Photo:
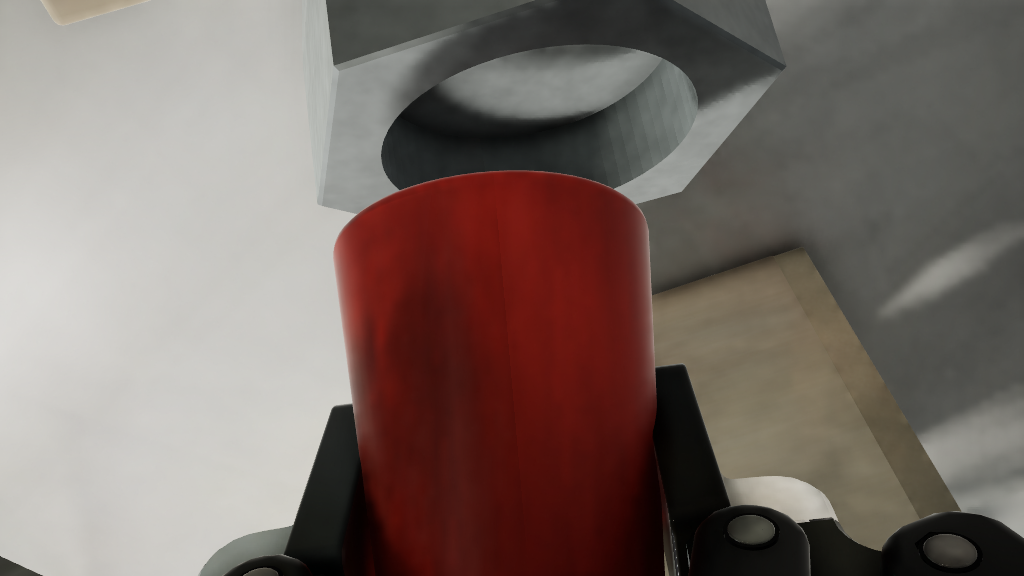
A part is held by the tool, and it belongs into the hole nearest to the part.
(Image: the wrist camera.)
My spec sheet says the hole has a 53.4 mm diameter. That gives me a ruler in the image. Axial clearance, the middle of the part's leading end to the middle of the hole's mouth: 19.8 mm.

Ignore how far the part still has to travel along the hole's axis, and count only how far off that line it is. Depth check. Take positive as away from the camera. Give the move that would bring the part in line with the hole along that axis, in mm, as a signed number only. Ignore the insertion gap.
+8.6
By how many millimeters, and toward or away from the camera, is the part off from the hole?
8.6 mm toward the camera.
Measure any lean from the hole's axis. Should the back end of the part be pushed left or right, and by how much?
Right, 4.4°
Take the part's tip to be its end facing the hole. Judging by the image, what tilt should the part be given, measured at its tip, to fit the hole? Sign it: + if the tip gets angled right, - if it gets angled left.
-4.4°
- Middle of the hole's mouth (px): (540, 142)
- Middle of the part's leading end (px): (490, 240)
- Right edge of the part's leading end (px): (645, 222)
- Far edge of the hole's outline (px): (548, 208)
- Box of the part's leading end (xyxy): [334, 165, 645, 296]
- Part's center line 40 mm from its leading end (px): (514, 506)
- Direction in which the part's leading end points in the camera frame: [-0.09, -0.93, 0.36]
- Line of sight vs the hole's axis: 61.1°
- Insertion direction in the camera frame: [-0.17, -0.92, 0.35]
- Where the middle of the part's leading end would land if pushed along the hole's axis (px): (471, 128)
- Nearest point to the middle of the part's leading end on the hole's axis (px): (562, 248)
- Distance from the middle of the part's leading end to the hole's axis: 13.7 mm
